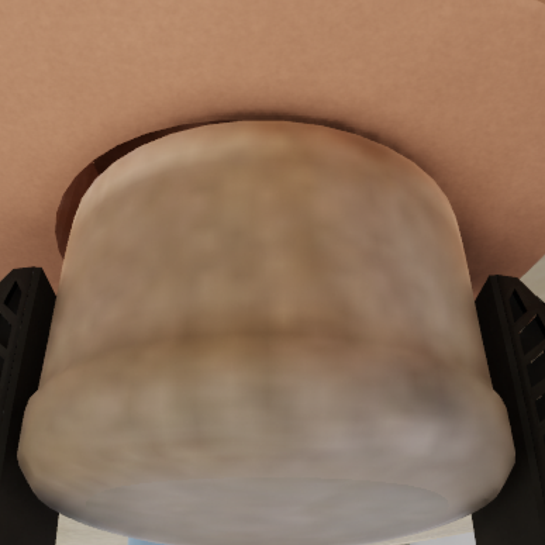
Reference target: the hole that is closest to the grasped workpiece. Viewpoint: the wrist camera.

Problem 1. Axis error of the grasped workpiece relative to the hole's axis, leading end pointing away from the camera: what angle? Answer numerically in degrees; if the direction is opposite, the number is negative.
+1

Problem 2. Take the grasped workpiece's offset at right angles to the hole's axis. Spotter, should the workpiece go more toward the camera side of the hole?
No

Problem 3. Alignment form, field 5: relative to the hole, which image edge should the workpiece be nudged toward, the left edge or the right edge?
Left edge

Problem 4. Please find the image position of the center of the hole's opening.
(246, 263)

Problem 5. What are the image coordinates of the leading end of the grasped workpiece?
(265, 260)

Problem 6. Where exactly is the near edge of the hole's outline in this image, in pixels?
(247, 120)

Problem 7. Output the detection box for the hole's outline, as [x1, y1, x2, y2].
[56, 121, 438, 348]

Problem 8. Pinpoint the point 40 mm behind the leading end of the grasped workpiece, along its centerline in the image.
(266, 497)

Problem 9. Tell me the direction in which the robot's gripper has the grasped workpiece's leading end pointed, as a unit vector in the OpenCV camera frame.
[-0.04, -0.70, 0.72]

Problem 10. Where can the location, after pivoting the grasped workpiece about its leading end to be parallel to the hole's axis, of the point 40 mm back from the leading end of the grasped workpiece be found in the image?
(264, 498)

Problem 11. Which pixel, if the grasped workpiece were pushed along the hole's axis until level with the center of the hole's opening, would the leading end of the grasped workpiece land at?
(265, 250)
